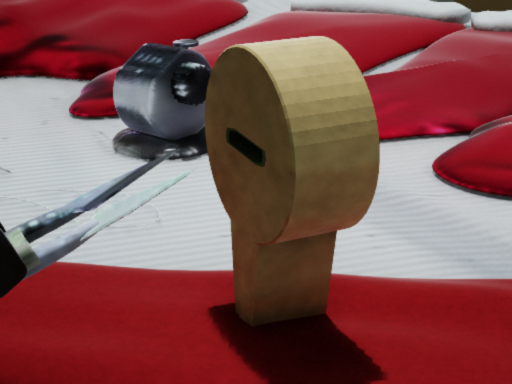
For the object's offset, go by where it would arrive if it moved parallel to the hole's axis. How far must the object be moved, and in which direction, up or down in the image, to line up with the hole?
1 mm up

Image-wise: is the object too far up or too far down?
Too far down

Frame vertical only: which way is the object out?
Toward the bottom

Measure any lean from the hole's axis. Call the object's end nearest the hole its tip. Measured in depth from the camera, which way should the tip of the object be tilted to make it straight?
Away from the camera

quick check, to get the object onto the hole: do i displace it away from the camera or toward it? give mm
away from the camera, 7 mm

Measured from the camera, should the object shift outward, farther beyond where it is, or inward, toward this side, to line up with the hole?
Outward

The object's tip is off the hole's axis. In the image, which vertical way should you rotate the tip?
Down

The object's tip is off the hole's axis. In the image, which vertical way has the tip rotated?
Up

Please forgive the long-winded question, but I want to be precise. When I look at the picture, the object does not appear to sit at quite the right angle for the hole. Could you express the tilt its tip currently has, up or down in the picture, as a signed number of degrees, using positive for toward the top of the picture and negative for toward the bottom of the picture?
+20°
